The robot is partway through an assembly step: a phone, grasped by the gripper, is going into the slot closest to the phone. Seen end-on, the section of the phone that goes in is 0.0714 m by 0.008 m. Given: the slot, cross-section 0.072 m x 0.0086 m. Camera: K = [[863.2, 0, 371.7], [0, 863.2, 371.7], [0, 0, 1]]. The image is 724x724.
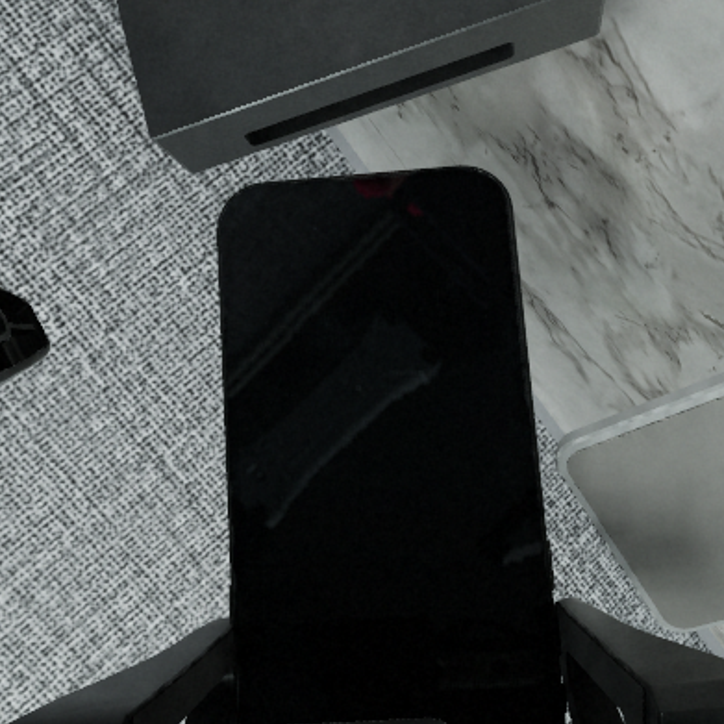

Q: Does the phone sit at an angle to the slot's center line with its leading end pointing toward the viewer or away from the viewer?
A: away
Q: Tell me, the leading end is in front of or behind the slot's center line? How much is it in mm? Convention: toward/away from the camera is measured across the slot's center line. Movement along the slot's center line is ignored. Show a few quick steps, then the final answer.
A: Leading end at [361, 177], slot at [377, 96]
Gap along the axis ≈ 22.8 mm
Pushed straight in, it lands at [337, 93]
Its miss has a component of 14.4 px toward the viewer
Scale that way ≈ 1.83 px/mm
Offset = 14.4 / 1.83 = 7.9 mm
Answer: in front, 7.9 mm
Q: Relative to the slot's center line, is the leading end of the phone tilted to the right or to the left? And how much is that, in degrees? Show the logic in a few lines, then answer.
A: Leading end at [361, 177]
50 mm back along its center line: [375, 379]
If it were straight, that would be at [416, 372]
The difference has a component of 40.6 px to the left
At about 4.24 px/mm, that's 40.6 / 4.24 = 9.6 mm
Its tail end leans asin(9.6 / 50) = 11° that way, so its leading end points to the right
Answer: right, 11°
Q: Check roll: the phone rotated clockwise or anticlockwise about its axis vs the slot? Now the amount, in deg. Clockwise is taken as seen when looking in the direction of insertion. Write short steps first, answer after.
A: Across its leading end, its midline runs from [242, 188] to [480, 167]
Matched to the slot, that would run from [246, 194] to [480, 161]
So it's rolled about 8° clockwise
Answer: clockwise, 8°
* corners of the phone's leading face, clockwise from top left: [239, 182], [481, 161], [479, 174], [245, 193]
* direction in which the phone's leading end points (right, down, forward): [-0.07, -0.98, 0.17]
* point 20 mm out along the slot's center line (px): [398, 167]
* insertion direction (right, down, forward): [-0.26, -0.95, 0.15]
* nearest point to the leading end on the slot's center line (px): [401, 177]
